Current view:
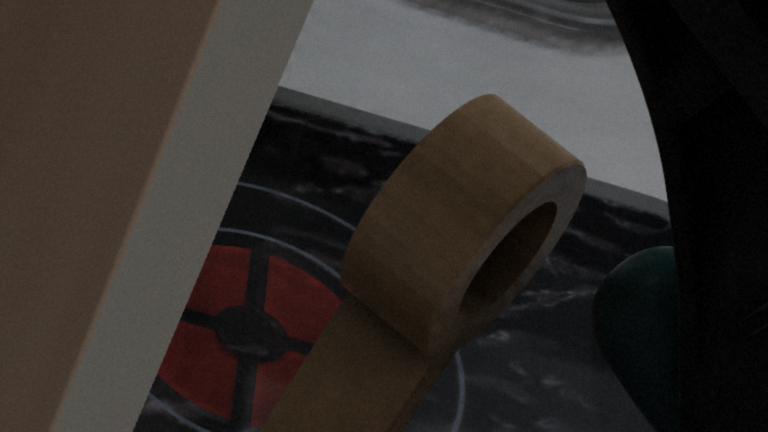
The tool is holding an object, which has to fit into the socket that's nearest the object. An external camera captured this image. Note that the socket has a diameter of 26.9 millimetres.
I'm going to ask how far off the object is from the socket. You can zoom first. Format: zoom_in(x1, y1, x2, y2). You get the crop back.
zoom_in(310, 0, 730, 420)
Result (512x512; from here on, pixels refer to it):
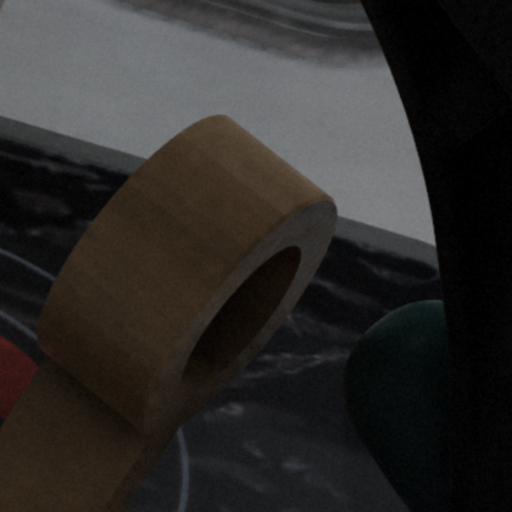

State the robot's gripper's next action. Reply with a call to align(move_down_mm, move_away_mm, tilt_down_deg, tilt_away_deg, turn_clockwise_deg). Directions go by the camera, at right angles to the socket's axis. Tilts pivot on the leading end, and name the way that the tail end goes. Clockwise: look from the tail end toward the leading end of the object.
align(12.2, -4.6, -13, -11, 0)
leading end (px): [378, 321]
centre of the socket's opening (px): [241, 318]
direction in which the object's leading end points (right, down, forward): [-0.61, -0.79, 0.08]
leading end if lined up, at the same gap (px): [320, 382]
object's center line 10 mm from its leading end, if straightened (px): [430, 362]
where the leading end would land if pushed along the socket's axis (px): [299, 258]
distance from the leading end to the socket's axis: 13.1 mm
